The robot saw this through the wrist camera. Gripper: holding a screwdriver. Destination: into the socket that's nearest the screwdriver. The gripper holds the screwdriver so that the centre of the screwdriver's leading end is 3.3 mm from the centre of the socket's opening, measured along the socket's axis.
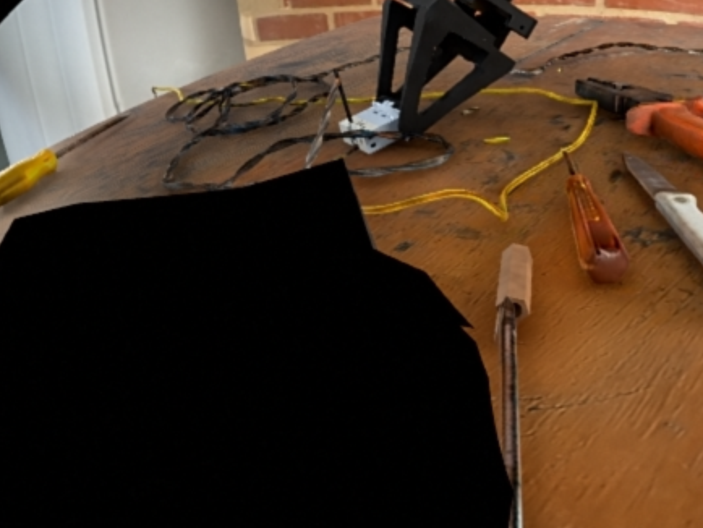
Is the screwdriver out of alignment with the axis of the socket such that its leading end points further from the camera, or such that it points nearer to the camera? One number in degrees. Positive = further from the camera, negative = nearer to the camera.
-1

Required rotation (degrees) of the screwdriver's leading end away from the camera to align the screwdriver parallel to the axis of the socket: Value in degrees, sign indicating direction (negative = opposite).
+1

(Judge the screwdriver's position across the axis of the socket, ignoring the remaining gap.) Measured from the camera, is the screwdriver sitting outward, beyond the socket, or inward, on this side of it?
Inward

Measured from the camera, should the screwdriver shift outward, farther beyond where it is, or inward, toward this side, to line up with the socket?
Outward

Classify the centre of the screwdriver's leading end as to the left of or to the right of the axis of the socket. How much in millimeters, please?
2.4 mm left

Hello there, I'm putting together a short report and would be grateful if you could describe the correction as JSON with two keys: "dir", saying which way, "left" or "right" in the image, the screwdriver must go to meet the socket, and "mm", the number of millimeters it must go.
{"dir": "right", "mm": 2.4}

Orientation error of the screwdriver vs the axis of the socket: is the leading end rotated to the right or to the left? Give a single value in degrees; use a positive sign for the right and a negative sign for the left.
-4

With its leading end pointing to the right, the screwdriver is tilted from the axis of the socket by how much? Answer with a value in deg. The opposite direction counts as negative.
-4

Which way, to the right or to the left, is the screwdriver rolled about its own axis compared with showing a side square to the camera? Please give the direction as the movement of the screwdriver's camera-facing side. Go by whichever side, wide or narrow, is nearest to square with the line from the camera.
right
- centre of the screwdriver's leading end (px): (506, 296)
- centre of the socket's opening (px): (512, 310)
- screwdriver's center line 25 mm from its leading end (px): (507, 344)
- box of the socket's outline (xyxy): [503, 302, 522, 318]
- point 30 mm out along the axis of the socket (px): (508, 366)
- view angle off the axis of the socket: 35°
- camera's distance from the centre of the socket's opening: 22.9 cm
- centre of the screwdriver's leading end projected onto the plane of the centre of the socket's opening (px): (507, 291)
